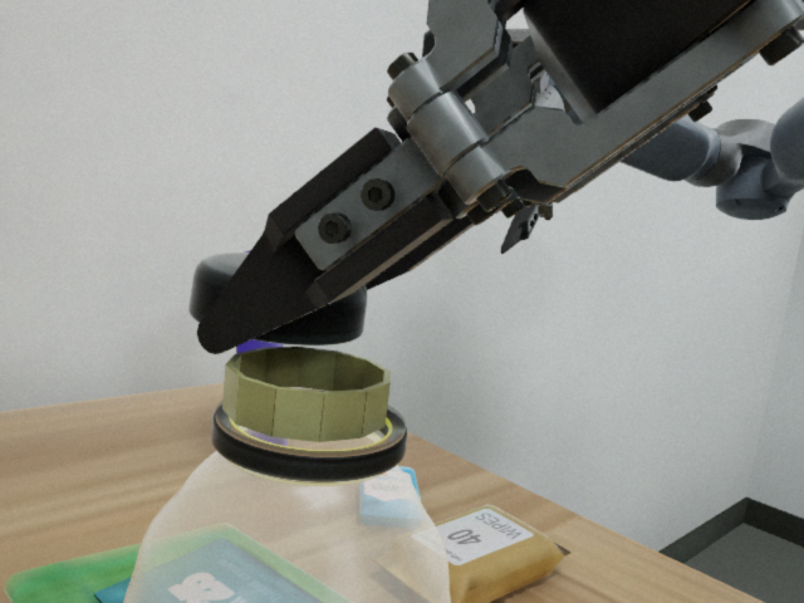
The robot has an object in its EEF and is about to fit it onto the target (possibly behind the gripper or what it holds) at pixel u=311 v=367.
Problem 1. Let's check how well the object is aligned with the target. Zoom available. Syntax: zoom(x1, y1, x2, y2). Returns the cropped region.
zoom(70, 150, 480, 560)
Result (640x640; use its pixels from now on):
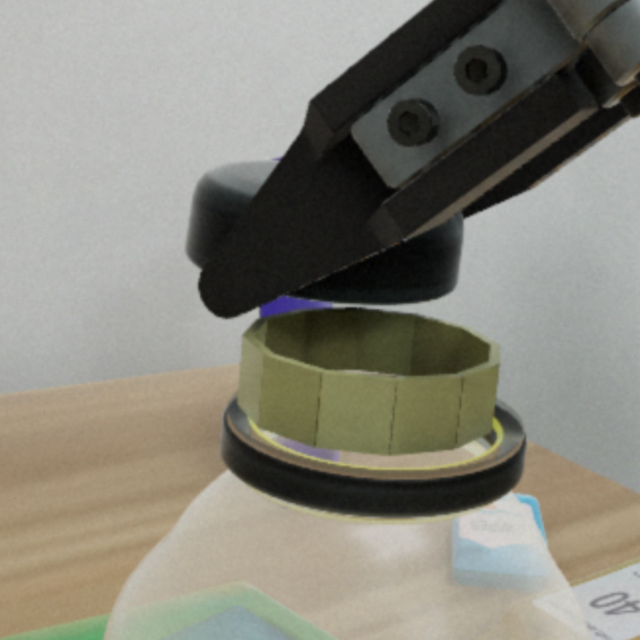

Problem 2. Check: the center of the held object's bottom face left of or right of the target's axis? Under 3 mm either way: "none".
left

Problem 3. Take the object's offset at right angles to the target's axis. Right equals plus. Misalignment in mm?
-8.4 mm

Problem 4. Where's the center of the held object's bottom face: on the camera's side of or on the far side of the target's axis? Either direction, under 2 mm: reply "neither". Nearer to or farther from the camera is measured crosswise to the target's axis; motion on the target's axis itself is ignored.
far side

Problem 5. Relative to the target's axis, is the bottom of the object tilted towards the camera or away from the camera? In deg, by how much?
1° away

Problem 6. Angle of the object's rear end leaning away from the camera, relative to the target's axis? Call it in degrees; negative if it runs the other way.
-1

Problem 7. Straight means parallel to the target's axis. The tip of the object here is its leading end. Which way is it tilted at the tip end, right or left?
left

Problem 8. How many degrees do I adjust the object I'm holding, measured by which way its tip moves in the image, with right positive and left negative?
2°
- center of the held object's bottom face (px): (323, 267)
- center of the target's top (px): (376, 339)
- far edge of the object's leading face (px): (329, 239)
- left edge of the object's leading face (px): (185, 249)
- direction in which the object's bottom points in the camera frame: [-0.16, 0.97, 0.18]
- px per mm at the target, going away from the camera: 2.0
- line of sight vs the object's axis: 76°

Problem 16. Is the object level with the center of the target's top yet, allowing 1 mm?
no
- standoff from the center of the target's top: 5.3 mm
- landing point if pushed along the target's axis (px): (320, 300)
